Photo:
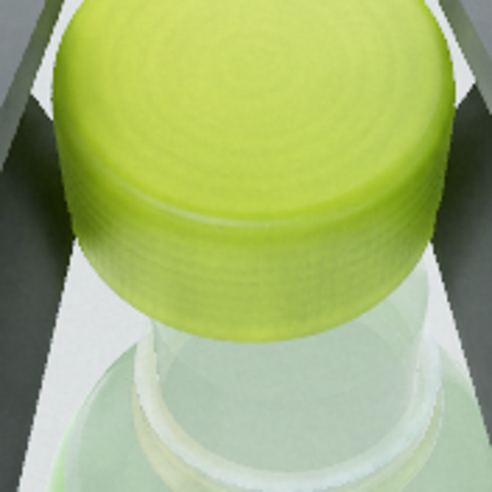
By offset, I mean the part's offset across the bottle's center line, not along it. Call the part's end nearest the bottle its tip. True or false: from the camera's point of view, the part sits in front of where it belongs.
True

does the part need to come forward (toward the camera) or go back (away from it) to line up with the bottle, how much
back, 1.7 mm

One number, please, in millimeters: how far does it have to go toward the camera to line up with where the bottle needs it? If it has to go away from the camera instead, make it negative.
-1.7 mm

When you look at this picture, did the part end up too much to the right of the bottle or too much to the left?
left

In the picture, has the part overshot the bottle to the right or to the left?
It has overshot to the left.

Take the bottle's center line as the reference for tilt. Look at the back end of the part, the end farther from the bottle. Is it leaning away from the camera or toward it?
Toward it

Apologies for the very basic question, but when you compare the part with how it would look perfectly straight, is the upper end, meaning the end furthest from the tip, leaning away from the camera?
No
